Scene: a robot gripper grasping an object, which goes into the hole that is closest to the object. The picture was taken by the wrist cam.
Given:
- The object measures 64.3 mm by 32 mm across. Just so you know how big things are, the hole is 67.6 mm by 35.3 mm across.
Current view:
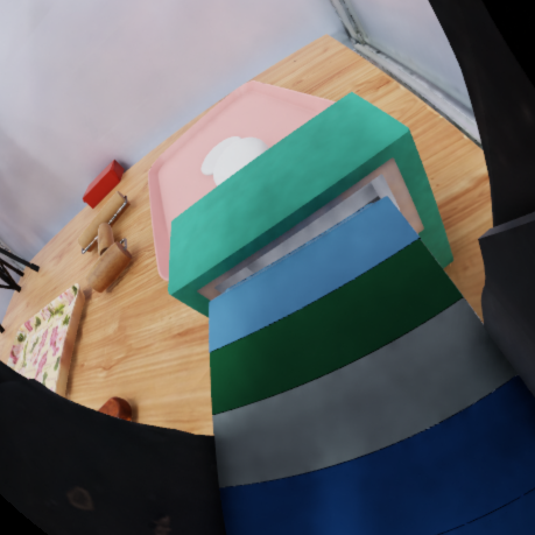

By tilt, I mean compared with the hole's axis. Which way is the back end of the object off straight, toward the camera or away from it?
Toward the camera, by 4°.
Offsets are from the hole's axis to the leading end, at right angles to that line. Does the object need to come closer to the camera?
No.
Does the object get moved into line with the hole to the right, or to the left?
right
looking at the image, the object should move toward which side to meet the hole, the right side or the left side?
the right side
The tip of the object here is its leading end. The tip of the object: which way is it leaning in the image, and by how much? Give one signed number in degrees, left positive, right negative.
-5°
